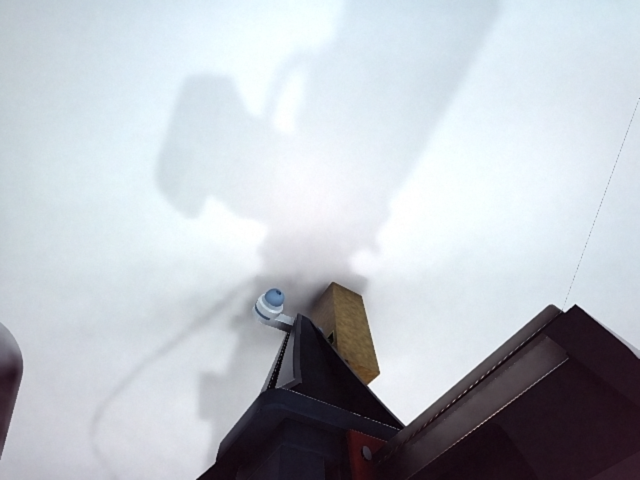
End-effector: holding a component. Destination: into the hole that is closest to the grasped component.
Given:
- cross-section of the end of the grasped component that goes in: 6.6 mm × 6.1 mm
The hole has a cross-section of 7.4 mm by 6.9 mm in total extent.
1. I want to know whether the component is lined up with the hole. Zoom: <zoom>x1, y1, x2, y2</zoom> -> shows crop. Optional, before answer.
<zoom>250, 270, 350, 370</zoom>
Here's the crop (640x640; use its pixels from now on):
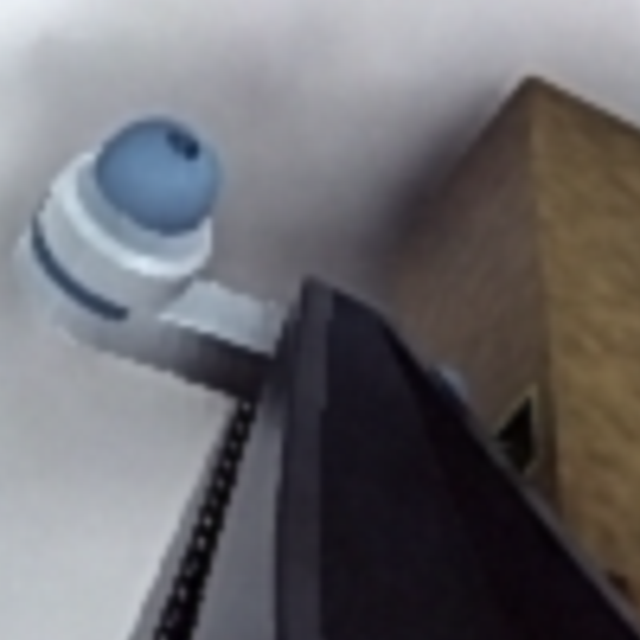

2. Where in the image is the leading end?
(449, 424)

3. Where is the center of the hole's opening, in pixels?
(513, 448)

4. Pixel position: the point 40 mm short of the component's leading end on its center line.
(41, 259)

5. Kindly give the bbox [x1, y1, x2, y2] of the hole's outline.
[492, 393, 535, 504]

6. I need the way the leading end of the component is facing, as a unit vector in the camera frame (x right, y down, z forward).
[0.84, 0.46, 0.30]

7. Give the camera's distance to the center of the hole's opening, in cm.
15.4 cm

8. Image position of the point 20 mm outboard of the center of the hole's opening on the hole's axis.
(323, 367)

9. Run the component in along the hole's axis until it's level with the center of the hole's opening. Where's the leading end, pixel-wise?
(521, 454)

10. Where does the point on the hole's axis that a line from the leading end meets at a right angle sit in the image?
(442, 418)

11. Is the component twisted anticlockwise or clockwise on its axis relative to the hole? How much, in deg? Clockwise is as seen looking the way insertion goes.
Unclear from this view: somewhere between 2.0° clockwise and 36.0° anticlockwise. I'd look again from closer, or from another side.

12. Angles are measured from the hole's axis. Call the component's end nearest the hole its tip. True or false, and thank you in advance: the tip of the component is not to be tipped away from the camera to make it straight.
True

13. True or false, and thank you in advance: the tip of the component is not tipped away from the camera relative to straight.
False

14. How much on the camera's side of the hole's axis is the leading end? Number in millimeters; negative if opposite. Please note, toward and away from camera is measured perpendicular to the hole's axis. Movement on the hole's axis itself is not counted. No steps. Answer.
+1.9

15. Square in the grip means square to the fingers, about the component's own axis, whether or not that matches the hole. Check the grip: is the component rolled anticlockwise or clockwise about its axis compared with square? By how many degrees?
Unclear from this view: somewhere between 29.0° clockwise and 10.0° anticlockwise. A closer look or another angle would help.

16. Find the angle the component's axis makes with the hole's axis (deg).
3.4°

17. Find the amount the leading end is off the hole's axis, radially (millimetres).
2.0 mm
